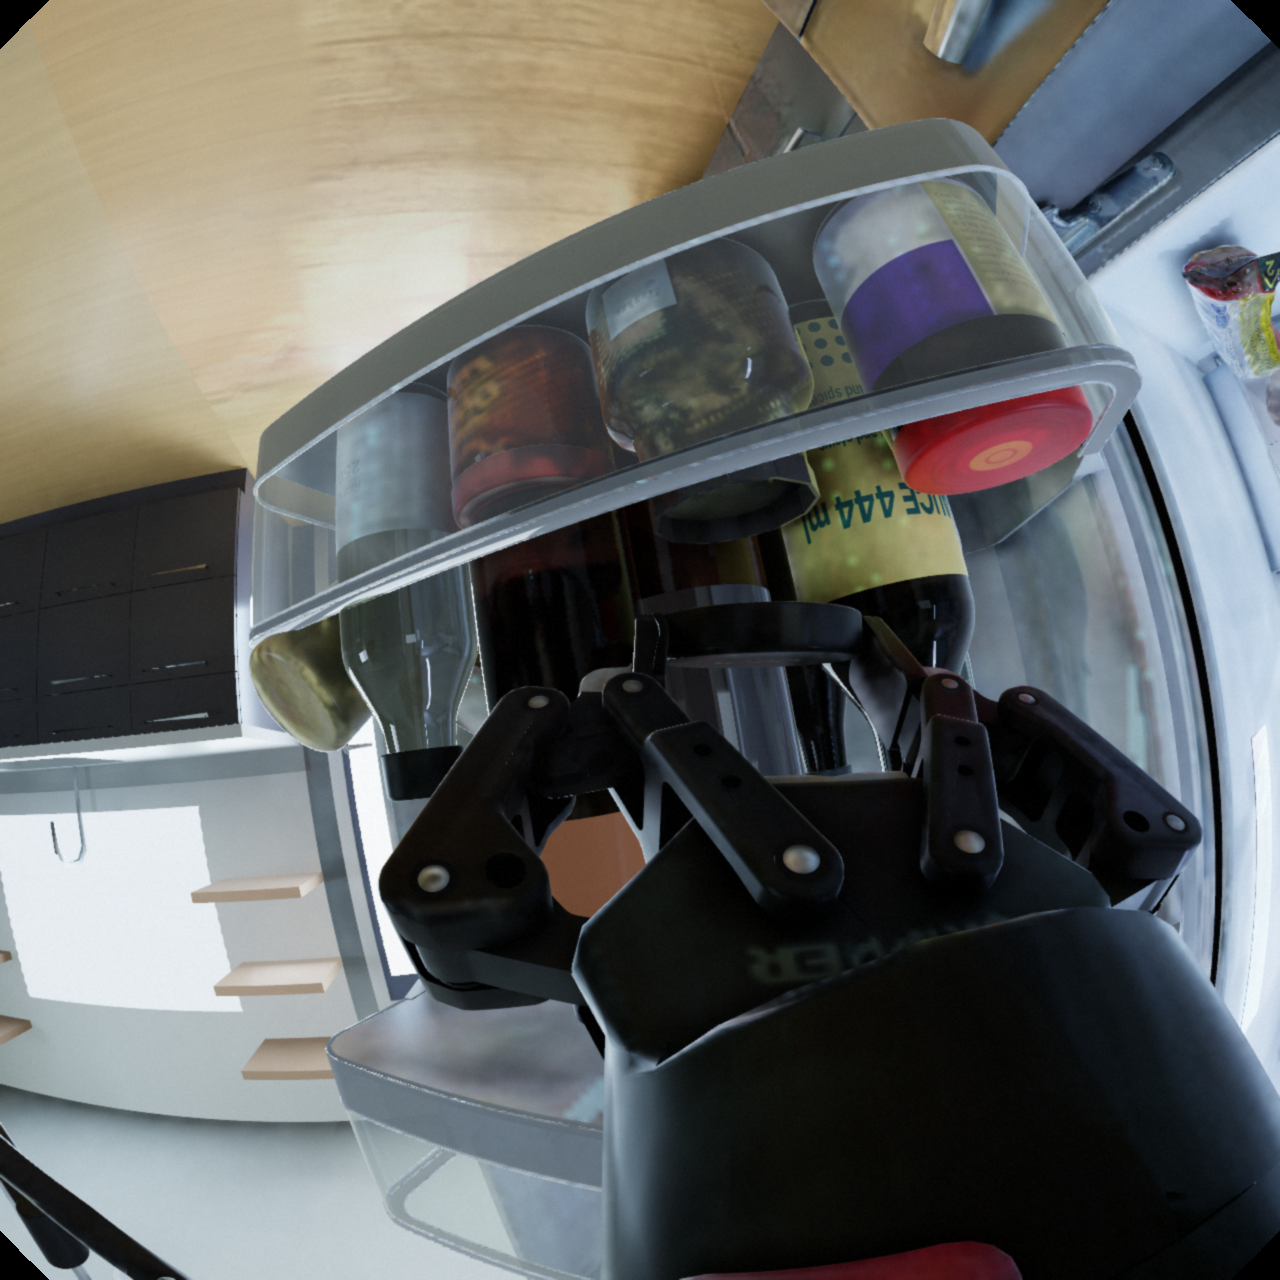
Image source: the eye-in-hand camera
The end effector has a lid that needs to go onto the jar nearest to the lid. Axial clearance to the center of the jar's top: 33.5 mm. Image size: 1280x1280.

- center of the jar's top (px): (736, 515)
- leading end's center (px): (758, 619)
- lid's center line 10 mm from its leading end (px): (759, 654)
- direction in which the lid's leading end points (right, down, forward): [-0.01, -0.99, 0.11]
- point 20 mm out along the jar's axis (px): (750, 577)
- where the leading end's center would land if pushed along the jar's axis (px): (735, 509)

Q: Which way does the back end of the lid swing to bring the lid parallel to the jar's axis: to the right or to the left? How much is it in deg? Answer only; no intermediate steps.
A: 9° right

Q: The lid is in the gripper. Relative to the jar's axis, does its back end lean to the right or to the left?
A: left

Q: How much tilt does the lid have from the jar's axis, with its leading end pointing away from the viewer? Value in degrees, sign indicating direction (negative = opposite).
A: -1

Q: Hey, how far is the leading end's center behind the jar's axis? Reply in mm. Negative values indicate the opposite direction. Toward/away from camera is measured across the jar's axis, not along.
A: -5.4

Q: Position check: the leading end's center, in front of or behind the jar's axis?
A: in front
